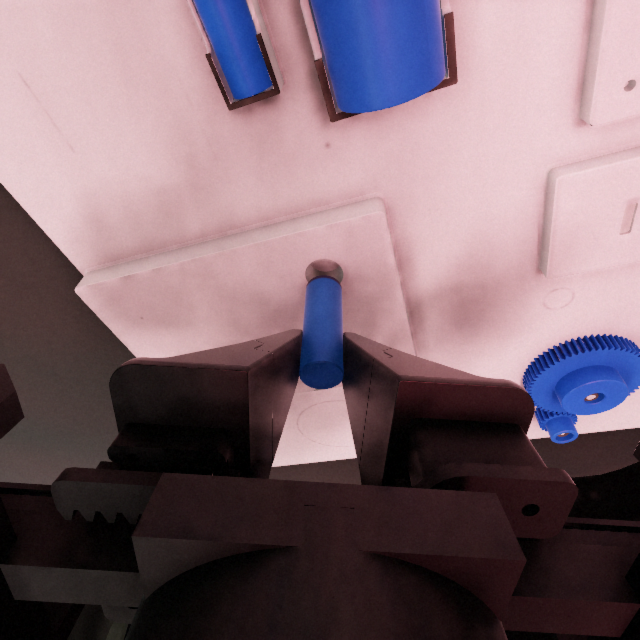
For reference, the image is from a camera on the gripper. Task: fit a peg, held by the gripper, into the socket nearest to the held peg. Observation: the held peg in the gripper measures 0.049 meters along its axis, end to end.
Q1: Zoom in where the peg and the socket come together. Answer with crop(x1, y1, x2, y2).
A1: crop(210, 240, 380, 410)
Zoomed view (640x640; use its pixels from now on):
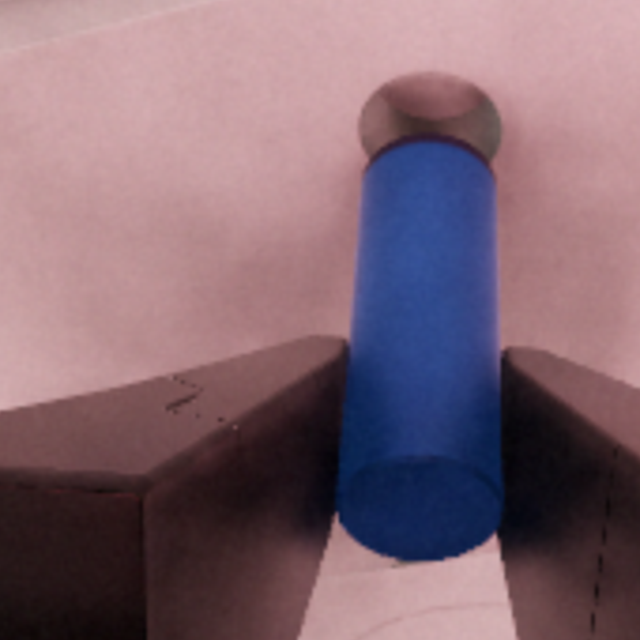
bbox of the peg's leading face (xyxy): [361, 130, 496, 235]
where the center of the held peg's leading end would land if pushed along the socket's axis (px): [429, 164]

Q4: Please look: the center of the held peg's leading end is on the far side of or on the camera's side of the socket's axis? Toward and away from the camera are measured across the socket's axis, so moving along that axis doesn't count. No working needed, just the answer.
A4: far side

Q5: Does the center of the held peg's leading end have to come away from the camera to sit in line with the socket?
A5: no
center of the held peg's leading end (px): [428, 184]
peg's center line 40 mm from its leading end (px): [423, 439]
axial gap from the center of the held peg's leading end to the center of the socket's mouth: 3.9 mm
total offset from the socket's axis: 4.8 mm
